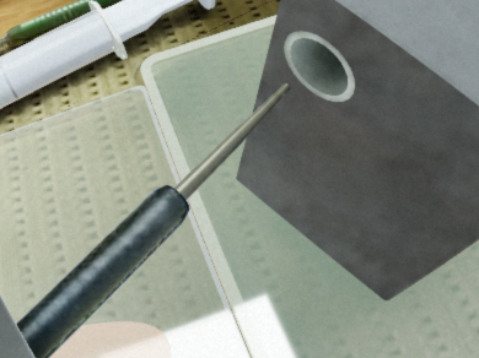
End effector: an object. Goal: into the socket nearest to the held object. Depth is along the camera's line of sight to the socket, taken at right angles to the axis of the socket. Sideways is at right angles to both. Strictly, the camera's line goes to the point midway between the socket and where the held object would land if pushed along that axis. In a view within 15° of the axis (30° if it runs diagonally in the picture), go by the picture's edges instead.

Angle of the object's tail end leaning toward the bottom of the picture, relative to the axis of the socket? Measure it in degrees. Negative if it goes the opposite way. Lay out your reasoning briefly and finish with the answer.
Leading end at [289, 84]
50 mm back along its center line: [40, 329]
If it were straight, that would be at [37, 326]
The difference has a component of 4.2 px toward the bottom of the picture
At about 8.03 px/mm, that's 4.2 / 8.03 = 0.5 mm
Its tail end leans asin(0.5 / 50) = 1° that way, so its leading end points toward the top of the picture
Final answer: +1

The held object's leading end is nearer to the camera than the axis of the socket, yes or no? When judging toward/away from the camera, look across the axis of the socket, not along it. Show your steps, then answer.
Leading end at [289, 84], socket at [318, 67]
Gap along the axis ≈ 2.9 mm
Pushed straight in, it lands at [301, 72]
Its miss has a component of 16.1 px further from the camera
Scale that way ≈ 3.66 px/mm
Offset = 16.1 / 3.66 = 4.4 mm
Final answer: No
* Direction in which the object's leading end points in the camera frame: [0.65, -0.62, 0.44]
